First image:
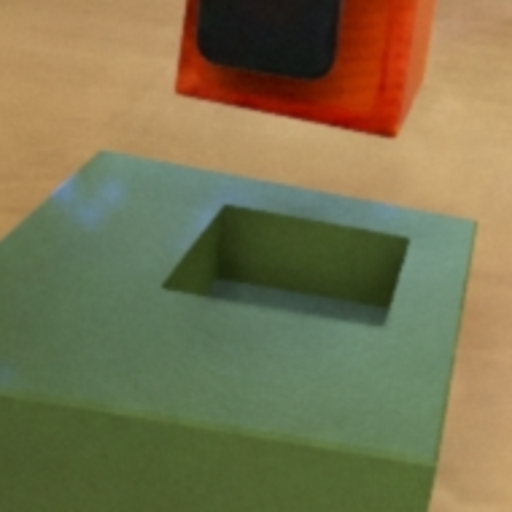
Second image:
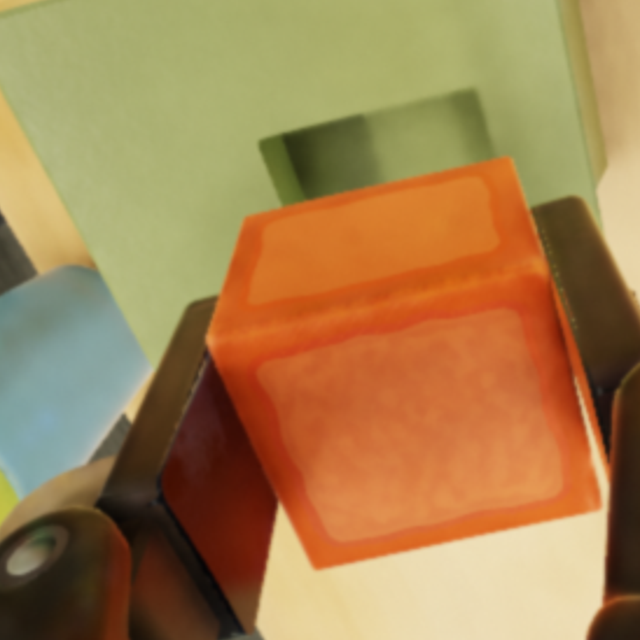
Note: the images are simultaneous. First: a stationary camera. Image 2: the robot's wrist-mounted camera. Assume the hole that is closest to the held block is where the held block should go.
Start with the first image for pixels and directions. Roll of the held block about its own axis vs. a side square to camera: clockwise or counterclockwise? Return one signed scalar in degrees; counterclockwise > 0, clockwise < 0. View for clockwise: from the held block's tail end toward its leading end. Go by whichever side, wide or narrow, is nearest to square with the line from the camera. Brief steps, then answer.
Across its leading end, its midline runs from (206,66) to (410,109)
Square to the camera, that would run from (202,71) to (411,103)
So it's rolled about 10° clockwise
=> -10

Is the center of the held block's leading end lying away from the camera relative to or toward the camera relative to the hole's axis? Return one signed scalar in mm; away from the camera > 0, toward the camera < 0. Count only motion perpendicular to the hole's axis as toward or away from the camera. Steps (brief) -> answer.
The first image: leading end at (309,88), hole at (296,261)
The second image: leading end at (412,298), hole at (398,211)
Let g be the gap along the axis, d the offset away from the first image's camera, and s the offset to the right in the first image
s ≈ -1.9 mm
In the first image it looks 31.9 mm out along the axis: 0.89 g + 0.46 d = 31.9
In the second image it looks 2.1 mm across the axis (right is positive): 0.9 d + 0.44 s = 2.1
Solving: g = 34.2 mm, d = 3.3 mm
=> 3.3
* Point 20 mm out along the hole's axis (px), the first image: (309,166)
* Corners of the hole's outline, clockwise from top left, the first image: (221,202), (410,238), (383,328), (159,288)
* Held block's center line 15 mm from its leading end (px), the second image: (414,360)
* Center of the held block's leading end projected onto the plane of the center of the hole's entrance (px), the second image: (409,196)
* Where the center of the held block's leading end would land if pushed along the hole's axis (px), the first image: (288,252)

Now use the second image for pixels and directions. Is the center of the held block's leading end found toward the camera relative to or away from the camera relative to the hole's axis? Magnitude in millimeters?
3.1 mm toward

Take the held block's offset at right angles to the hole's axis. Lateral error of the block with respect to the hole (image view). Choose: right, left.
Right

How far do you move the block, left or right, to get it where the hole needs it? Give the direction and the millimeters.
2.2 mm left
